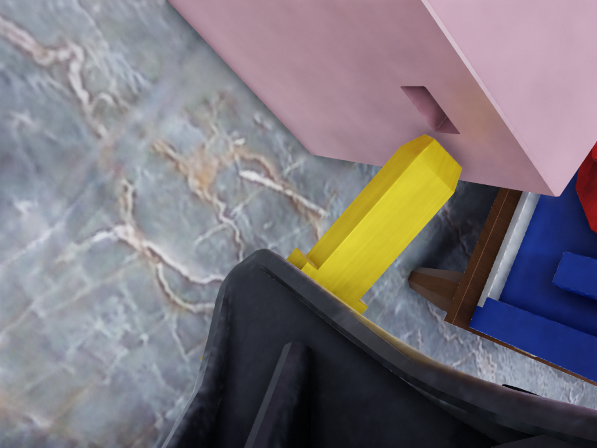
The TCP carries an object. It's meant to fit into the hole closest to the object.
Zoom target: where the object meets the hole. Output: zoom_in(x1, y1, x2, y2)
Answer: zoom_in(260, 60, 550, 350)
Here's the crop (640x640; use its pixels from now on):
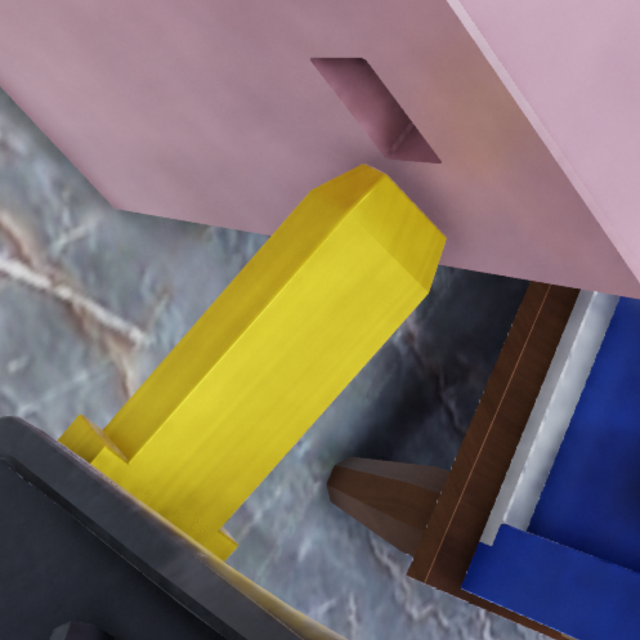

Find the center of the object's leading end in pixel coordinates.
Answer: [406, 200]

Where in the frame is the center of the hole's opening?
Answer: [375, 111]

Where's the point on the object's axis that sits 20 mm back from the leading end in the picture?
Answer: [262, 365]

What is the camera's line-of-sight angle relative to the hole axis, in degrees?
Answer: 64

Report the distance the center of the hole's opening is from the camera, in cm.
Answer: 13.3 cm

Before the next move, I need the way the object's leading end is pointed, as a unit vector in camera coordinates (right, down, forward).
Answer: [0.65, -0.75, -0.08]

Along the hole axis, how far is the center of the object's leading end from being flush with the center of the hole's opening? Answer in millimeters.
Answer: 4 mm

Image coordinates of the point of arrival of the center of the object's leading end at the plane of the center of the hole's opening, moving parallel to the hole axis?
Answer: [431, 166]

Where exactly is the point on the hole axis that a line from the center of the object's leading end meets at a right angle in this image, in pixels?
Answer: [350, 144]

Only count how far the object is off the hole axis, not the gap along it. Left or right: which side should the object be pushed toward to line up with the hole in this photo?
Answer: left

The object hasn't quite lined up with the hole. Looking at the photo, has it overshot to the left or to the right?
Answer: It has overshot to the right.

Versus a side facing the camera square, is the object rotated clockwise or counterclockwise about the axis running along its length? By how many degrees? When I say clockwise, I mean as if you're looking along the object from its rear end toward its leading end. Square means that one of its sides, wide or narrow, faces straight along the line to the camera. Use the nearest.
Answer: 36 degrees clockwise

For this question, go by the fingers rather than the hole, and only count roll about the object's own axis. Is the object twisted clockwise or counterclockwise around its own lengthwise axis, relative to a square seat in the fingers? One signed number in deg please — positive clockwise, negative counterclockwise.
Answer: -1

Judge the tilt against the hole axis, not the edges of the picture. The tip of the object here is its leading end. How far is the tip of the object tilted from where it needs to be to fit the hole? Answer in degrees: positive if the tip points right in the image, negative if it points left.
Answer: +5°

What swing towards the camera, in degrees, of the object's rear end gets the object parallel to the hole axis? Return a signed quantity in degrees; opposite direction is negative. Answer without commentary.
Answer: 15

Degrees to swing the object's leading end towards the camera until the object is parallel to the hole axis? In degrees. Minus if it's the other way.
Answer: -15

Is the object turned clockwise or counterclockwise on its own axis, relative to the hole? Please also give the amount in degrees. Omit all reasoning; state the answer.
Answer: 0 degrees

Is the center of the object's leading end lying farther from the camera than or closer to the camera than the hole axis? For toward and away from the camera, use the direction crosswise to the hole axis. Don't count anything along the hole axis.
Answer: Farther

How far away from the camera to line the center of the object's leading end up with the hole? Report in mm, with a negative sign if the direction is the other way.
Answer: -3
